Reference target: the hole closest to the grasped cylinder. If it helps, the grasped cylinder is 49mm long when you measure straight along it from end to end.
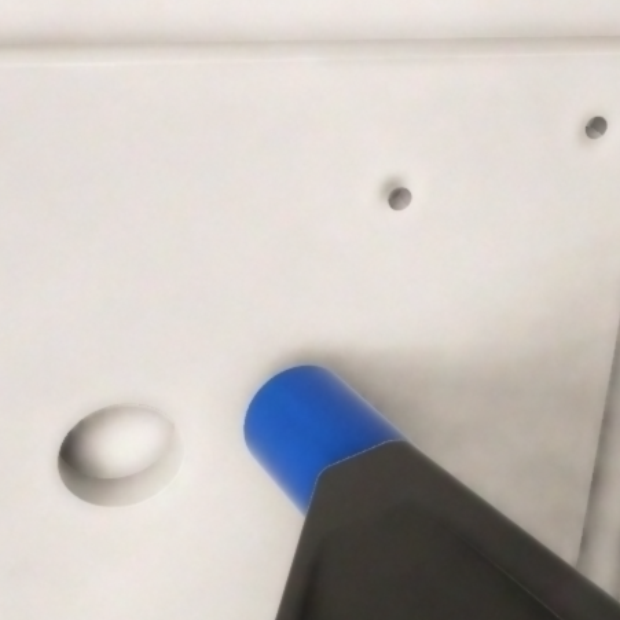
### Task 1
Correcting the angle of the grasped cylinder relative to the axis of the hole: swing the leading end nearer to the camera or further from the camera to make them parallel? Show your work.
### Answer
Leading end at (297, 418)
10 mm back along its center line: (327, 449)
If it were straight, that would be at (317, 459)
The difference has a component of 5.5 px nearer to the camera
At about 6.13 px/mm, that's 5.5 / 6.13 = 0.9 mm
Its rear end leans asin(0.9 / 10) = 5° that way, so its leading end points further from the camera
=> Nearer

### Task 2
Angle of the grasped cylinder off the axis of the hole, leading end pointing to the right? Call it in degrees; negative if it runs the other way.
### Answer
-9

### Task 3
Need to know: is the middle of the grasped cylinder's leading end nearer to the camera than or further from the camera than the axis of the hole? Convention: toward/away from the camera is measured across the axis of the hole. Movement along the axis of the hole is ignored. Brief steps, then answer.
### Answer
Leading end at (297, 418), hole at (122, 457)
Gap along the axis ≈ 9.6 mm
Pushed straight in, it lands at (280, 382)
Its miss has a component of 15.6 px nearer to the camera
Scale that way ≈ 5.85 px/mm
Offset = 15.6 / 5.85 = 2.7 mm
=> Nearer
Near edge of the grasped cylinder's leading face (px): (281, 369)
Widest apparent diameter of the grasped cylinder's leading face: 118 px
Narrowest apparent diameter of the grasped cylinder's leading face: 97 px
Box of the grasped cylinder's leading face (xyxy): [242, 364, 350, 471]
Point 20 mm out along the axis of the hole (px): (145, 546)
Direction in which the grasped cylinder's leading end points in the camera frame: [-0.49, -0.33, 0.81]
